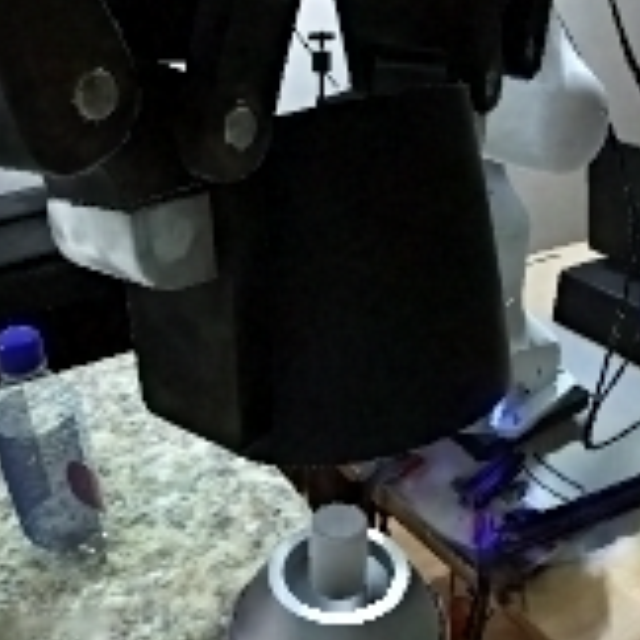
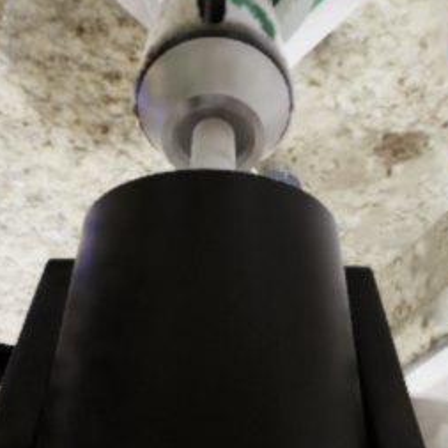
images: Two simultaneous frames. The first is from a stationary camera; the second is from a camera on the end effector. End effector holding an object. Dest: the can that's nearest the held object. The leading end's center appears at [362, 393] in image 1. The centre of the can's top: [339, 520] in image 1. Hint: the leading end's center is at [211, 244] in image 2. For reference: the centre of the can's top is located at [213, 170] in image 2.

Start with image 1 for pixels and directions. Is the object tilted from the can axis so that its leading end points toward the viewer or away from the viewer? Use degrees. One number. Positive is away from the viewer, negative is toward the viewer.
-10
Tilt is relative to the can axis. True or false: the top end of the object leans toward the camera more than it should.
False
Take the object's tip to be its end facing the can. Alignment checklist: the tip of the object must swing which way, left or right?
left
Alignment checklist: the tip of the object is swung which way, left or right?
right
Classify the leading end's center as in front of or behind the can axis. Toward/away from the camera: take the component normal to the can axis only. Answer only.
in front
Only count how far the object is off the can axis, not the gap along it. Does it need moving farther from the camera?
Yes.
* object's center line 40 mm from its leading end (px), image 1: [312, 158]
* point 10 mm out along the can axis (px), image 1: [339, 481]
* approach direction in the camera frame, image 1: [0.00, 0.80, 0.60]
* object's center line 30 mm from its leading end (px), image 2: [205, 398]
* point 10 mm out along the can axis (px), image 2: [212, 195]
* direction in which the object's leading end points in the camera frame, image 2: [0.02, -0.85, 0.53]
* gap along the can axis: 31.1 mm
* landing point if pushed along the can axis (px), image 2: [212, 156]
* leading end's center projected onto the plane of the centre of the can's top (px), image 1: [358, 529]
